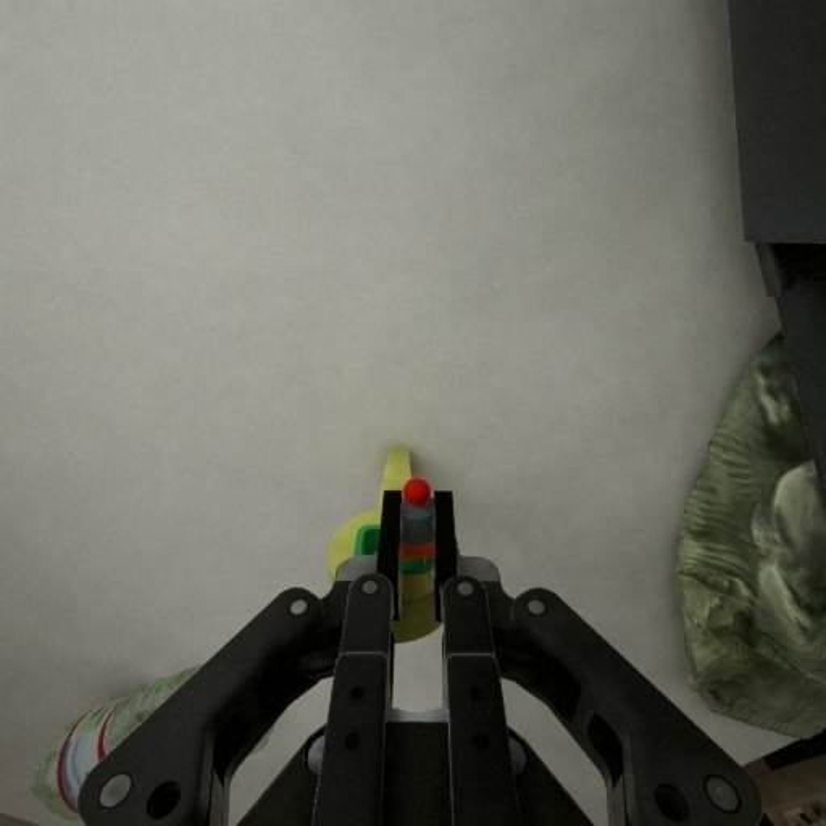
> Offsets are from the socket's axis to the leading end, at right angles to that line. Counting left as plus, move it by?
8.9 mm

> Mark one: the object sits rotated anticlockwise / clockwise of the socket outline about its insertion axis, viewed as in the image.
anticlockwise

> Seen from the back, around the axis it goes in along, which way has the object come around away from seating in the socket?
Counterclockwise

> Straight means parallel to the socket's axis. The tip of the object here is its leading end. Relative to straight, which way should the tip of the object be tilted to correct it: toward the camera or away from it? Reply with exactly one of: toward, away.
toward

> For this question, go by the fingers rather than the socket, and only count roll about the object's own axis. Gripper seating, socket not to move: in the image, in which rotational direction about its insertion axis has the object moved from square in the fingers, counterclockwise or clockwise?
Counterclockwise

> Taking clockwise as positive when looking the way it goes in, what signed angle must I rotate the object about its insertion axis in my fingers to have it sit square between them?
6°
